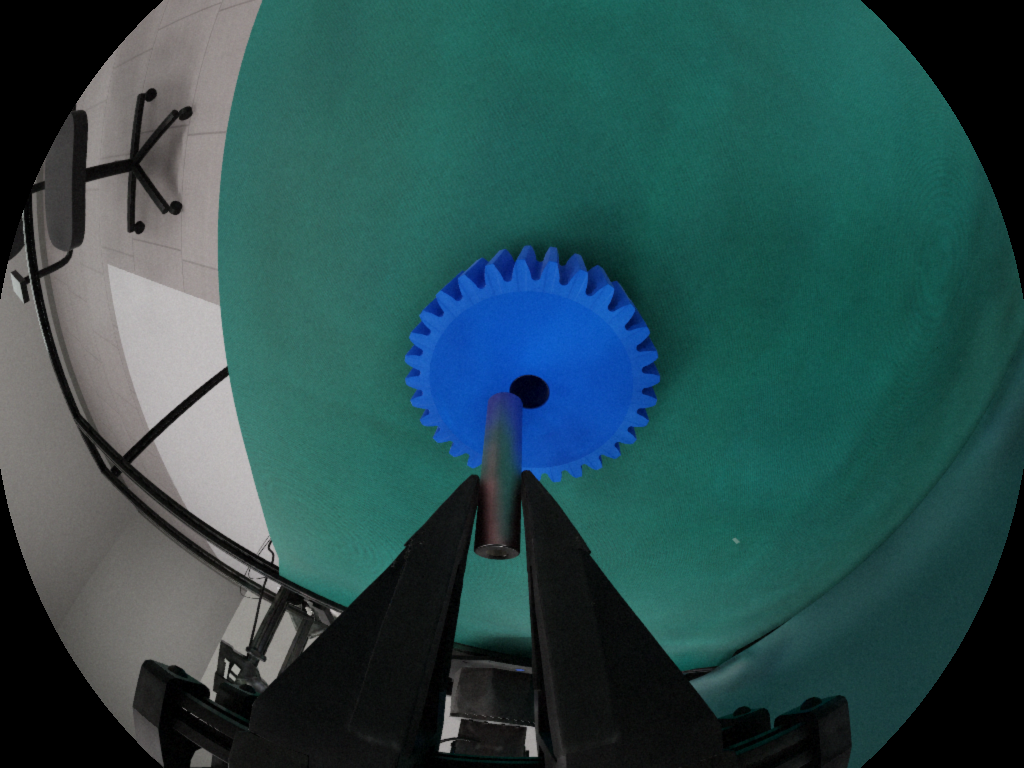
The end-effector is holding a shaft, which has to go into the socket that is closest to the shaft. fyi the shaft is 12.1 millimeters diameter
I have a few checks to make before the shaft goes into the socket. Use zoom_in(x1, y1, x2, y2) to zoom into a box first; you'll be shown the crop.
zoom_in(400, 320, 590, 510)
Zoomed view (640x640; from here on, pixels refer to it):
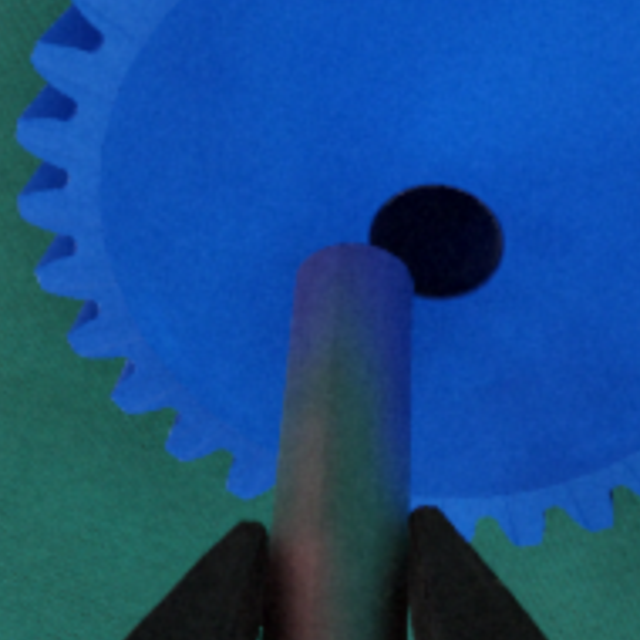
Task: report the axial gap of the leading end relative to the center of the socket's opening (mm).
9.7 mm
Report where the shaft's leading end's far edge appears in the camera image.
(347, 319)
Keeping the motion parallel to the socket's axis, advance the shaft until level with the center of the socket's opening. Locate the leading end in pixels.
(365, 232)
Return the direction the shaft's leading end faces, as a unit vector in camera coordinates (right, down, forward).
[0.03, -0.70, 0.72]
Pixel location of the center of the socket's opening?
(436, 244)
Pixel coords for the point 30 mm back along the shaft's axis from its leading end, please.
(340, 533)
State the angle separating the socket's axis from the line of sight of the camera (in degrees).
32°
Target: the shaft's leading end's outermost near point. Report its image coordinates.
(362, 241)
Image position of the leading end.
(354, 281)
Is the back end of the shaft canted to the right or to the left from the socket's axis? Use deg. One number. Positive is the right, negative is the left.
+7
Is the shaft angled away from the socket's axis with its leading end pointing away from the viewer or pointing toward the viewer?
Toward
